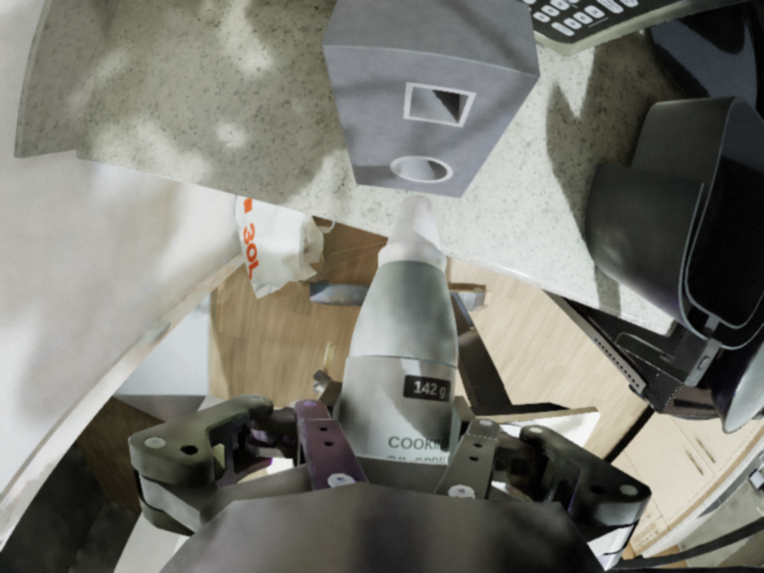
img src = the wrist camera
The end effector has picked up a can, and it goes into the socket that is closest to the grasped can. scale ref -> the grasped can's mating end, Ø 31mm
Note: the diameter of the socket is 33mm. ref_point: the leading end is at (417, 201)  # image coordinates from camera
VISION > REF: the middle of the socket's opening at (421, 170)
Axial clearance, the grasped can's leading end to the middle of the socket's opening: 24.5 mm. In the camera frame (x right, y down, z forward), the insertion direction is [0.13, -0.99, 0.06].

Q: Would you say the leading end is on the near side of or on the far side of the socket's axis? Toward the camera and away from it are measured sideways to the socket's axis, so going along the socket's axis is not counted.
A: near side

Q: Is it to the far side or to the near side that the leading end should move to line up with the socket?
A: far side

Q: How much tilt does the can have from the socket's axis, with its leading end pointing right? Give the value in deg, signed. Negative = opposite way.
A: -1

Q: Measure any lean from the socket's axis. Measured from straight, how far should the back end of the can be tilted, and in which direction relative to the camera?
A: 17°, away from the camera

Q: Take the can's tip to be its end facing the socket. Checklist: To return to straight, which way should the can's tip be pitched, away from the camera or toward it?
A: The tip should be pitched 17° toward the camera.
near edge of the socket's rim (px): (422, 159)
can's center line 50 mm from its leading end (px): (410, 280)
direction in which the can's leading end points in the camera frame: [0.12, -0.93, 0.35]
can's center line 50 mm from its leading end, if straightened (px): (407, 286)
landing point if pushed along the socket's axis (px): (421, 164)
